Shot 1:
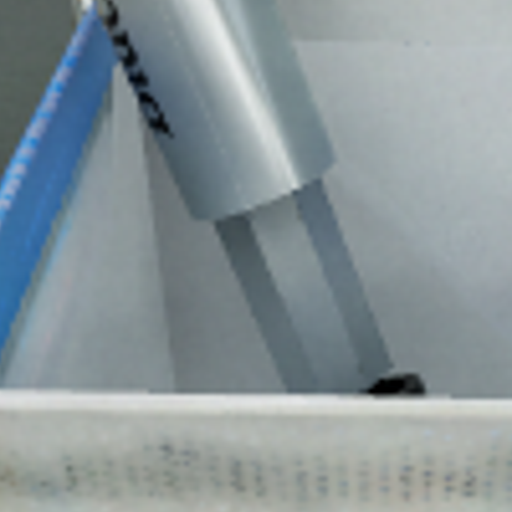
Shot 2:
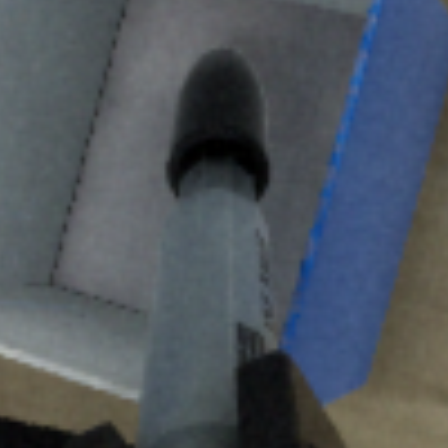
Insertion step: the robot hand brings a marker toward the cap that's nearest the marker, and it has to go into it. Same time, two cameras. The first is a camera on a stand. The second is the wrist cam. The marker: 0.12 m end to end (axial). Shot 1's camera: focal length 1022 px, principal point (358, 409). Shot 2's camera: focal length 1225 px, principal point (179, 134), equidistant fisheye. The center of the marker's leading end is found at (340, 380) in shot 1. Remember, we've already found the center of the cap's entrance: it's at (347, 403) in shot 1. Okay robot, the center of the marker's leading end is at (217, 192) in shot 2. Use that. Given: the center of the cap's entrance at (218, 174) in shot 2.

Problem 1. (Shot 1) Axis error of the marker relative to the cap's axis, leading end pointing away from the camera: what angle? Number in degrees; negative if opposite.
10.9
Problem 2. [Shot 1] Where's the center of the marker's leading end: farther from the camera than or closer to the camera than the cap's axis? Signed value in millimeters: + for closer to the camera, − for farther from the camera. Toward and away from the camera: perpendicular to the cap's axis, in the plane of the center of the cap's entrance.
-3
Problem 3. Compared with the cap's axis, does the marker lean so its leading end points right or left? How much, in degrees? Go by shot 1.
right, 1.5 degrees
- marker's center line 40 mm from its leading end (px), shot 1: (228, 111)
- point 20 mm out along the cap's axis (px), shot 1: (296, 270)
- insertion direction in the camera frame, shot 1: [0.35, 0.91, 0.20]
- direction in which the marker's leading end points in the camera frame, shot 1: [0.35, 0.85, 0.39]
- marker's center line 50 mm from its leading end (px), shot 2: (215, 294)
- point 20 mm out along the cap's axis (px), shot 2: (215, 225)
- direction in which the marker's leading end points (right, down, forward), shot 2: [0.03, -0.31, 0.95]
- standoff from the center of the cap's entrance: 3 mm
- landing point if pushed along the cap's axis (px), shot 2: (217, 184)
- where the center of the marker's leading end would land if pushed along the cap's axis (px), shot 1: (347, 400)
